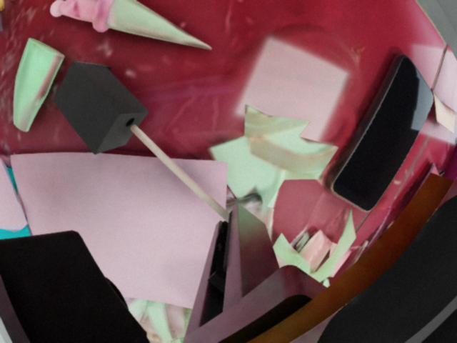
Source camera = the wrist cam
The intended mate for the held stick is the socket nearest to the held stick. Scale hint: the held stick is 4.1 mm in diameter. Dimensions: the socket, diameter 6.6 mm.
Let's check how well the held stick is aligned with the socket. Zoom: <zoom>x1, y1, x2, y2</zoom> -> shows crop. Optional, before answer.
<zoom>110, 80, 210, 180</zoom>
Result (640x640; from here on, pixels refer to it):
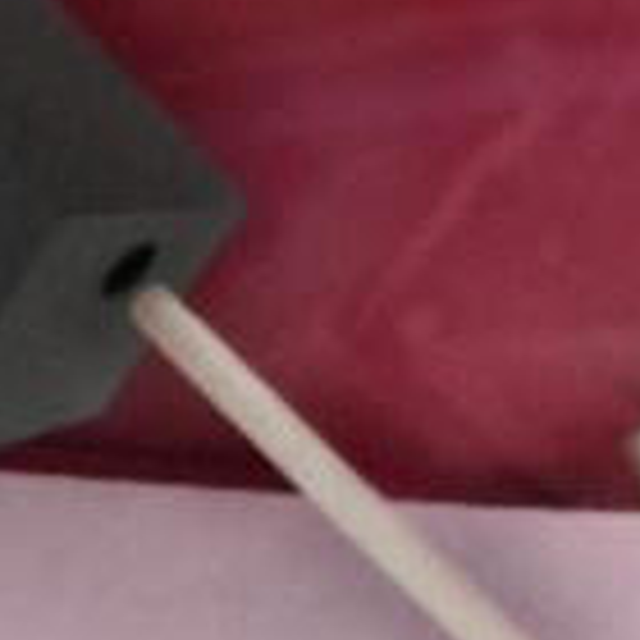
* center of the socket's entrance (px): (128, 270)
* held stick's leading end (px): (146, 300)
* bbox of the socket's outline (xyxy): [101, 242, 156, 297]
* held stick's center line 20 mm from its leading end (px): (286, 439)
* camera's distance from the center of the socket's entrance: 13.4 cm
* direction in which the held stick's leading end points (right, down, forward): [-0.74, -0.66, 0.08]
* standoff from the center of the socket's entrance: 3 mm
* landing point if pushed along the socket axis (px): (124, 276)

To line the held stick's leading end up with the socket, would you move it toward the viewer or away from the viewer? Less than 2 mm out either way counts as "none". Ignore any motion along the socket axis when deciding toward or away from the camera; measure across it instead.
none

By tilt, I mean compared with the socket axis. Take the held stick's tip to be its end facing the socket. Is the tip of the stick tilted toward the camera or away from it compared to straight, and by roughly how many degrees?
Away from the camera, 9°

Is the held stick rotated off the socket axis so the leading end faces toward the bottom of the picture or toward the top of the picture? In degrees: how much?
1° down
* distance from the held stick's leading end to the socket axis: 1 mm
